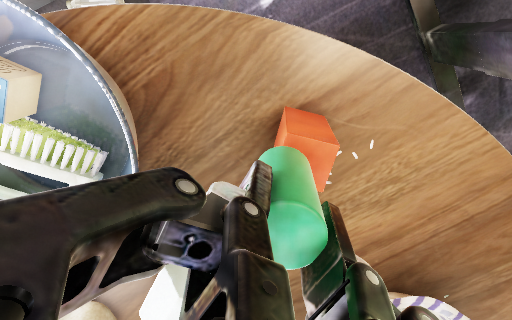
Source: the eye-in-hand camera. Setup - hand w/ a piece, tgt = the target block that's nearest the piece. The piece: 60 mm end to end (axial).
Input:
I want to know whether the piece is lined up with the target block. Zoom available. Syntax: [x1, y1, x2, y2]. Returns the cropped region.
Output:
[190, 90, 360, 260]
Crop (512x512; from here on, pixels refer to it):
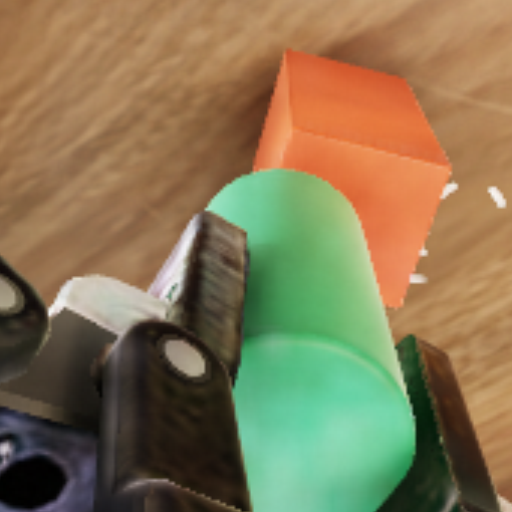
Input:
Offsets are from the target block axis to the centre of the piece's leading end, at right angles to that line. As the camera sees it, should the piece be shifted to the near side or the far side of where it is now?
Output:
the near side
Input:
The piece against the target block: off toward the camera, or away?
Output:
away
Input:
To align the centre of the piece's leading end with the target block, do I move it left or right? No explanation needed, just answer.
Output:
right
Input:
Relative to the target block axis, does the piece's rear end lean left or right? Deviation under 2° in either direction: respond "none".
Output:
none
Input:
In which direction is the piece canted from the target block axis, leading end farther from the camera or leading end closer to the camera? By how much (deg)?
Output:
farther, 1°
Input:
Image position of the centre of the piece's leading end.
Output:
(279, 244)
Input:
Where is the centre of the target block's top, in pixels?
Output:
(348, 221)
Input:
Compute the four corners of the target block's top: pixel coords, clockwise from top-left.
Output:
(291, 125), (454, 167), (400, 311), (248, 272)
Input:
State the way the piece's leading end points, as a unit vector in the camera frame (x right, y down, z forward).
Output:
[0.07, -0.37, 0.93]
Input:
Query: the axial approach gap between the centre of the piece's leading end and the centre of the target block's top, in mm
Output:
4.7 mm
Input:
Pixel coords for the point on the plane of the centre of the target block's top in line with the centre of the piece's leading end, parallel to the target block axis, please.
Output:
(279, 234)
